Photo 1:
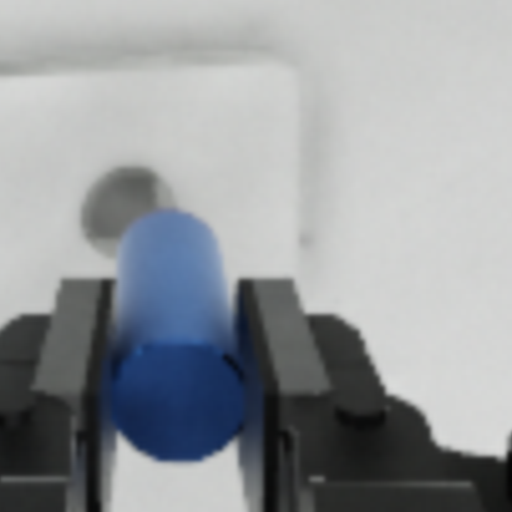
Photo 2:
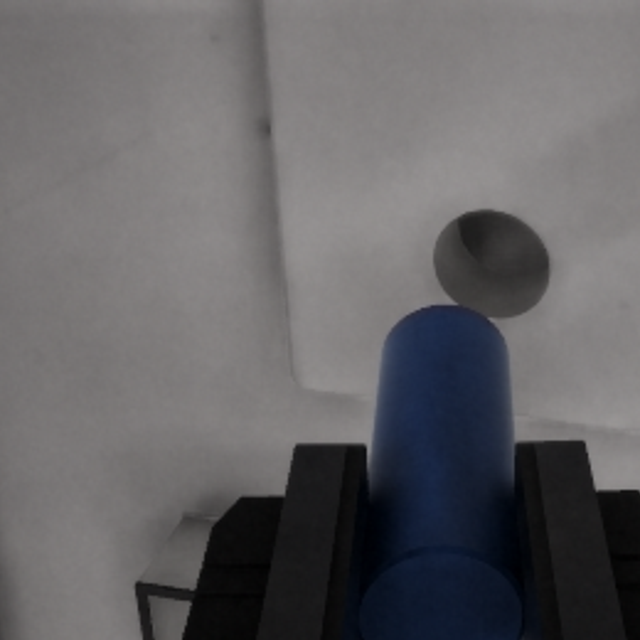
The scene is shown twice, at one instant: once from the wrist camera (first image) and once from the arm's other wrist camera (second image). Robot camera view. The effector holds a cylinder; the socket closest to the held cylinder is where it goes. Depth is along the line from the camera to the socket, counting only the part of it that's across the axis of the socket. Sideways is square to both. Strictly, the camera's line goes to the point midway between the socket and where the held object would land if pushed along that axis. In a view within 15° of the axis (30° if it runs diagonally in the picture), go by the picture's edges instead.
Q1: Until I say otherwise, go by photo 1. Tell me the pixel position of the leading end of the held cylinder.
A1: (169, 258)

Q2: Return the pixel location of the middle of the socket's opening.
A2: (129, 214)

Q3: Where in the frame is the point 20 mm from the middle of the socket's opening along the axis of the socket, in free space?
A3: (160, 246)

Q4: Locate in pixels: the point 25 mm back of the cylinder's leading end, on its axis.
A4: (171, 320)

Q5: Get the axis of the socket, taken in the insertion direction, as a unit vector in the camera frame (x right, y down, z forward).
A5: [-0.23, -0.25, 0.94]

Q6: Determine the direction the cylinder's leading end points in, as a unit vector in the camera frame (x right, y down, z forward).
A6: [0.03, -0.29, 0.96]

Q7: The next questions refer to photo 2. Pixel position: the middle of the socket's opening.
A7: (491, 265)

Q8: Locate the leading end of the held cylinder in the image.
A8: (445, 359)

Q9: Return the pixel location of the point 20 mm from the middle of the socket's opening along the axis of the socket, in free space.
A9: (455, 332)

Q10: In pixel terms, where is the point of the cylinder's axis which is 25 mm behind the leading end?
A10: (446, 468)

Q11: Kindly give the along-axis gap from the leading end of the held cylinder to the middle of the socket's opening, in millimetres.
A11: 26.8

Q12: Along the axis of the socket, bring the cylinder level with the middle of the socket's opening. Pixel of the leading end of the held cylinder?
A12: (494, 267)

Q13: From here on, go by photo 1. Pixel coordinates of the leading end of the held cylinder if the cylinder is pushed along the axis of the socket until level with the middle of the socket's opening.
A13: (126, 213)

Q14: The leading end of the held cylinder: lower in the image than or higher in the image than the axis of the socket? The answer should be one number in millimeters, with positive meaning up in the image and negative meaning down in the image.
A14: 0.2

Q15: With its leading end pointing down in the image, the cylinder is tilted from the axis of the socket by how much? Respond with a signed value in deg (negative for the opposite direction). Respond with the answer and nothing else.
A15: -2

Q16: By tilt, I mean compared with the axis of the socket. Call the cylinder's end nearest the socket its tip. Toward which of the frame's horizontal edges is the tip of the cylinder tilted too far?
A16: Toward the top edge

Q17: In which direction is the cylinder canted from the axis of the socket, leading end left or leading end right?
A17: right

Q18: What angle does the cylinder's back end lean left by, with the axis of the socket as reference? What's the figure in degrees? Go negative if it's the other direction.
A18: 15

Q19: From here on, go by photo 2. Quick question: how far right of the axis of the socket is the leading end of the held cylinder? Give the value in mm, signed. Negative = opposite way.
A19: 0.4

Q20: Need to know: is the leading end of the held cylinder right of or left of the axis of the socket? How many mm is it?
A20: 0.4 mm right
